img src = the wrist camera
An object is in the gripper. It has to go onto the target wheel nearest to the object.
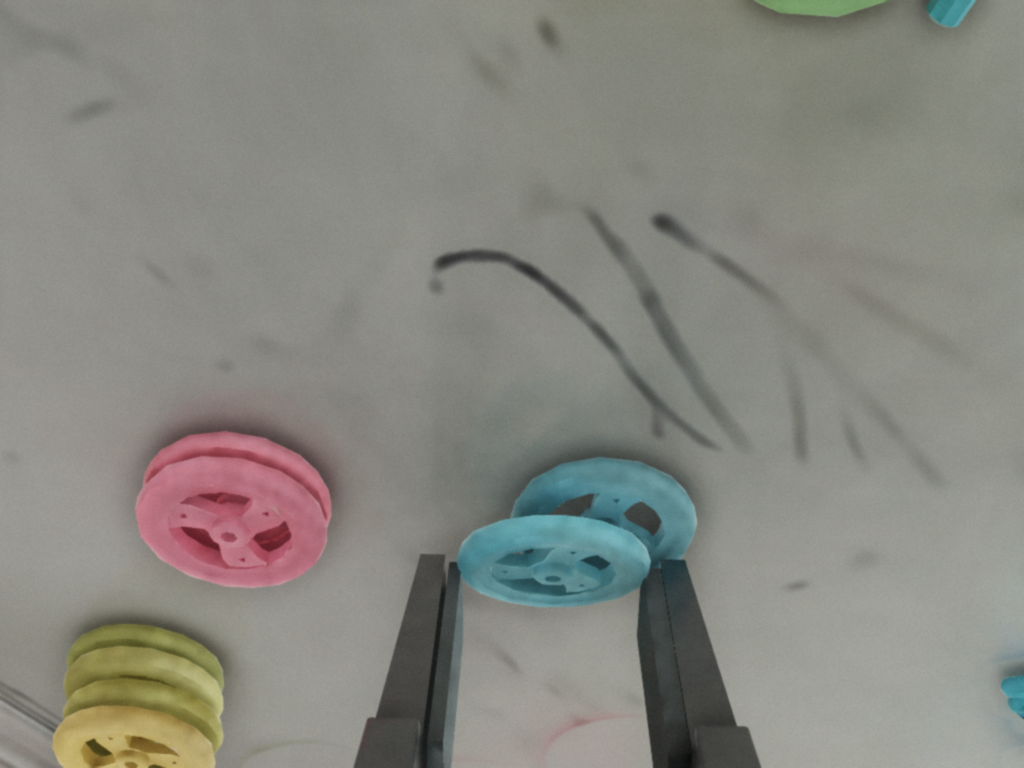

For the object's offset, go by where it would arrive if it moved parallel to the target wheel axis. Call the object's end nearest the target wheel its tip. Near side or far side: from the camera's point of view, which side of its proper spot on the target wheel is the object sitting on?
Near side
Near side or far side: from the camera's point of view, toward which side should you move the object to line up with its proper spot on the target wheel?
Far side
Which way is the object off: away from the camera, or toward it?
toward
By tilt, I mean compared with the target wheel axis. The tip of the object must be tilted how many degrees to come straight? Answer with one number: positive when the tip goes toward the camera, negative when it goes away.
-14°
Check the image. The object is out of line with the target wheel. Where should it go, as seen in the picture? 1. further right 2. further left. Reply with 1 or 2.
1
